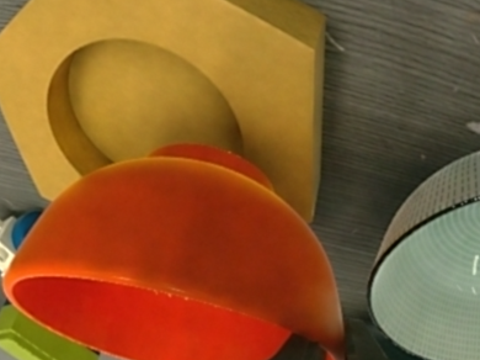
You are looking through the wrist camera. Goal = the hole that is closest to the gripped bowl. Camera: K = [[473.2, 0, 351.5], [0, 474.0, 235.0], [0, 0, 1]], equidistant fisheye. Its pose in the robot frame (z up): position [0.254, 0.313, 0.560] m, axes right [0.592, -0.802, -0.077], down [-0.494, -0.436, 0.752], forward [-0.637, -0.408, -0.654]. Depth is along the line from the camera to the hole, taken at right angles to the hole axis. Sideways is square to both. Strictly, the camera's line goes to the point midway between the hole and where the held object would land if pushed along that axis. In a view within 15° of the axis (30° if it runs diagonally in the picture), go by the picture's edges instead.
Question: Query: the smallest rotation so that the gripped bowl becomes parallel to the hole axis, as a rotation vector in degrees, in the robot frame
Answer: [-8, 10, 0]
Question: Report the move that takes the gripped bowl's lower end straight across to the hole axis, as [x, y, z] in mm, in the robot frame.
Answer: [-0.1, 30.8, 0.0]
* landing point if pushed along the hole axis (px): [210, 175]
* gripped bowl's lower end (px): [206, 185]
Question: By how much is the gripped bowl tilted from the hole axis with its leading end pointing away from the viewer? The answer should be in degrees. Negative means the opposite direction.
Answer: -10
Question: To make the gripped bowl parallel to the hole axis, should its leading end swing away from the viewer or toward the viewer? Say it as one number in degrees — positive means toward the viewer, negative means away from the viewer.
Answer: -10
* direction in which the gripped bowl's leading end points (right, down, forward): [0.07, -0.88, 0.47]
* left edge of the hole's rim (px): [47, 89]
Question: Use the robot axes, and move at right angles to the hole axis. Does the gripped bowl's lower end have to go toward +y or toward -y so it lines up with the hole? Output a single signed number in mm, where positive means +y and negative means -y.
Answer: 31
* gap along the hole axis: 5 mm
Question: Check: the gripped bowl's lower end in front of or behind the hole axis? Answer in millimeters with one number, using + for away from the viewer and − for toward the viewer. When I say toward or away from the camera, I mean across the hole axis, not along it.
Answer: 0
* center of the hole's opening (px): [138, 137]
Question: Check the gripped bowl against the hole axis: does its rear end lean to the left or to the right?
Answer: right
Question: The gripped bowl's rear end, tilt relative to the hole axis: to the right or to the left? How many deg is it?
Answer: right, 7 degrees
